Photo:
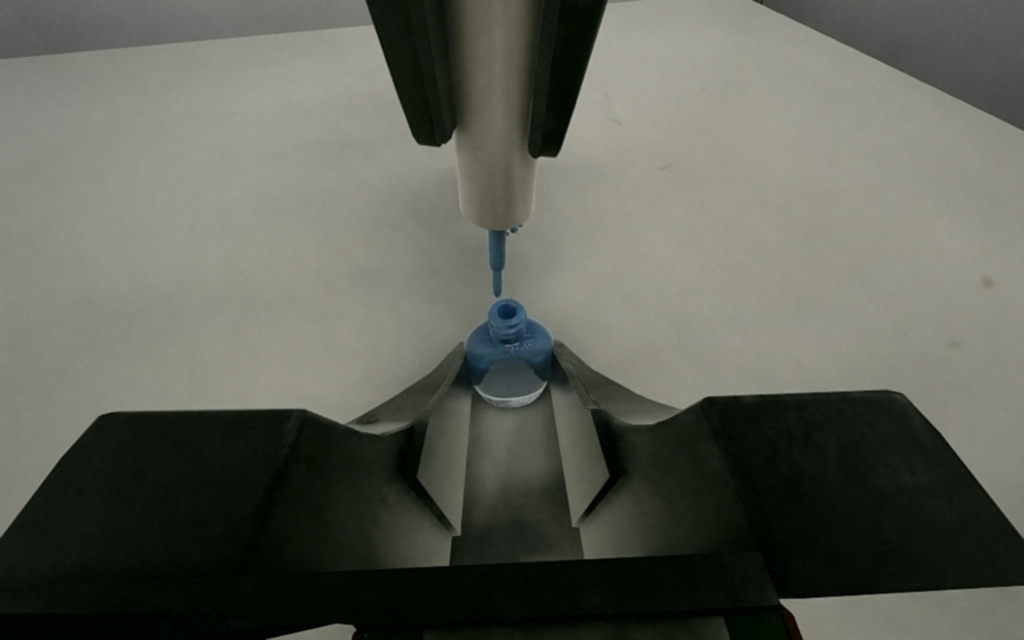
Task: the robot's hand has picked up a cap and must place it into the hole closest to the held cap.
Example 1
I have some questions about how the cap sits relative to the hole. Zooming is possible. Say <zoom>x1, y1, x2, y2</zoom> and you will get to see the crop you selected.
<zoom>420, 190, 560, 330</zoom>
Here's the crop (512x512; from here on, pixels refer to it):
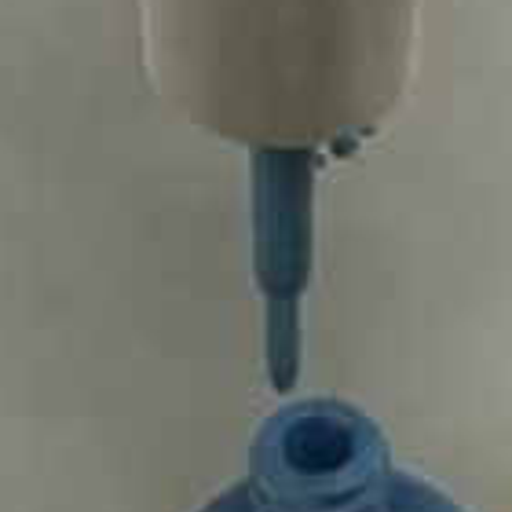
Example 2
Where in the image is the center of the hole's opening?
[318, 443]
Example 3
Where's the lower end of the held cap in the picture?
[282, 387]
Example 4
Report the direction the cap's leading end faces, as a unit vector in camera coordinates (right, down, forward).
[-0.03, 0.54, 0.84]
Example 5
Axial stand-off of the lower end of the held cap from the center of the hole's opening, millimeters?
5.9 mm
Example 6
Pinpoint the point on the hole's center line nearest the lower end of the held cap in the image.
[316, 400]
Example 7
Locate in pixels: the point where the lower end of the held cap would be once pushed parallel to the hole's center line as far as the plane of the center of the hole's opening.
[285, 430]
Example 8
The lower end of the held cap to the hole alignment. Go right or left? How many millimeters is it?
right, 2.7 mm
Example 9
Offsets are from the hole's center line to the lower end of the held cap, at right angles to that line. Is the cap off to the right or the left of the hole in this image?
The left
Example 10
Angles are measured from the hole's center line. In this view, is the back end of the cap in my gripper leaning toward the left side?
No
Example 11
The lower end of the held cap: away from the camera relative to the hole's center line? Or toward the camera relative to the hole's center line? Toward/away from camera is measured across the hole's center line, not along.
away
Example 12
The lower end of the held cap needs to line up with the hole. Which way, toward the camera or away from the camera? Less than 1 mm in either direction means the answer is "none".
toward
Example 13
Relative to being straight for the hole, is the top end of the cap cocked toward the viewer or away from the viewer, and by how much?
Toward the viewer, 3°
